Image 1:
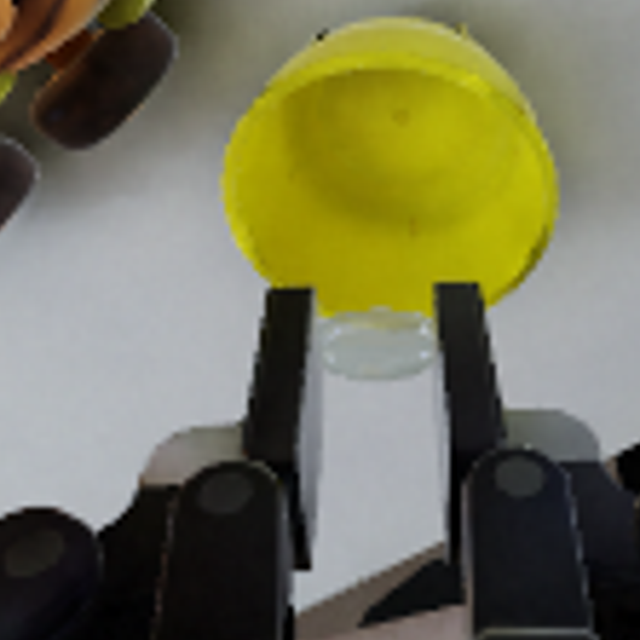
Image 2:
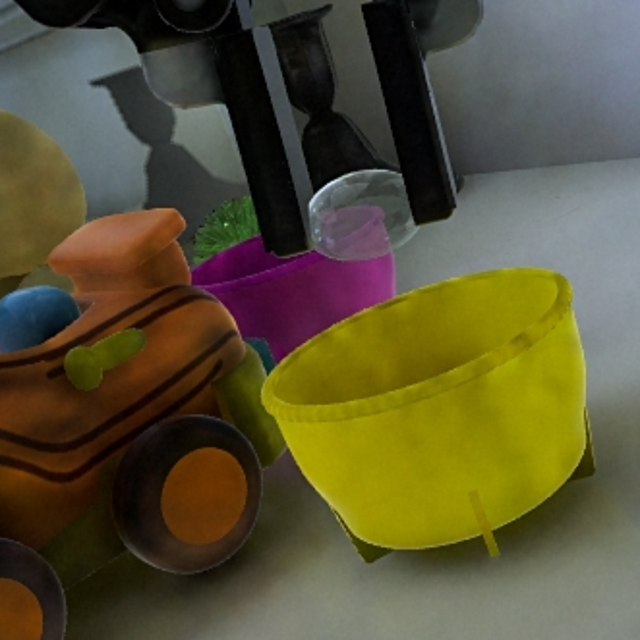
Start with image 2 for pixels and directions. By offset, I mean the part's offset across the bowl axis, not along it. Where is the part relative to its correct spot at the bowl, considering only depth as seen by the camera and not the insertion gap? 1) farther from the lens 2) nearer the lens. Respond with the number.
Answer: 2
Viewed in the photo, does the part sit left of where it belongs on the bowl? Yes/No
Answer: Yes
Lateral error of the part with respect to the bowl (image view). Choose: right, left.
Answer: Left
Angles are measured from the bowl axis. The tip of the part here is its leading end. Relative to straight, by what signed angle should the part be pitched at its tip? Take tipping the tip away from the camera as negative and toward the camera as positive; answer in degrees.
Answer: +26°
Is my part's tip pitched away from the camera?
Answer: Yes.
